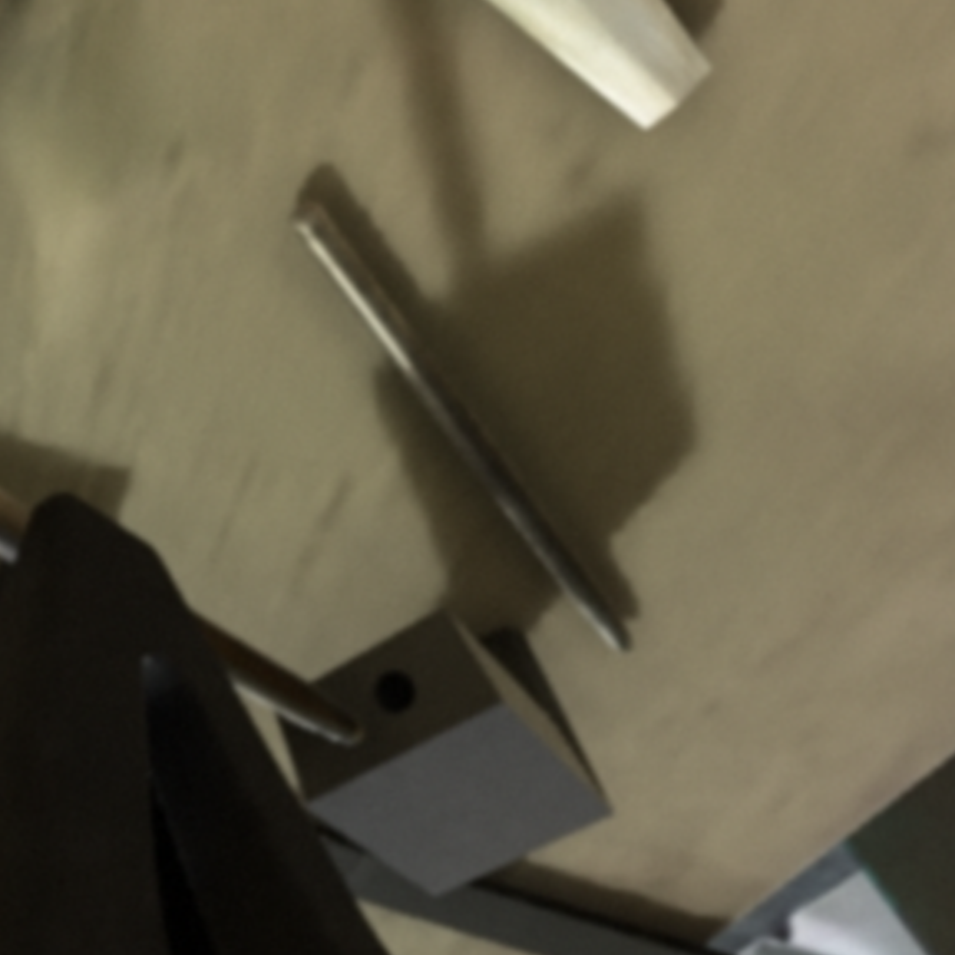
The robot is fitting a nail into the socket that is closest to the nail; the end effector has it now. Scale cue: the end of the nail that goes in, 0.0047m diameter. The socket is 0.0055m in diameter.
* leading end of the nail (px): (350, 729)
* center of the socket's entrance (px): (394, 691)
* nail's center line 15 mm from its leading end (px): (290, 694)
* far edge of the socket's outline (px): (378, 678)
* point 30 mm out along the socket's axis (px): (267, 577)
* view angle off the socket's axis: 33°
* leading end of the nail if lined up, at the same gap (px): (390, 688)
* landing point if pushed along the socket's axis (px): (354, 732)
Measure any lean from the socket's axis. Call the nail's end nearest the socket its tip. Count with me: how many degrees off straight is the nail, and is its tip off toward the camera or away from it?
5 degrees, away from the camera.
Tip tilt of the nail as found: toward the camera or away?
As found, the tip is tilted 5° away from the camera.
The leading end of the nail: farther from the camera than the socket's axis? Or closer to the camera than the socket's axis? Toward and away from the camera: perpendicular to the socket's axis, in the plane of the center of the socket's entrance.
farther
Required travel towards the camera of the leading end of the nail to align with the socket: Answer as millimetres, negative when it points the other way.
+1.1
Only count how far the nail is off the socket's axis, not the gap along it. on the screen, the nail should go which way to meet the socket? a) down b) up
b
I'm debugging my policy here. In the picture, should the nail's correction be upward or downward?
Upward
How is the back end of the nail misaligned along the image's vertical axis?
Tilted down
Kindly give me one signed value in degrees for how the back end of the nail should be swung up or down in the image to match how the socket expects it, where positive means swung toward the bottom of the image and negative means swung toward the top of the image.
-4°
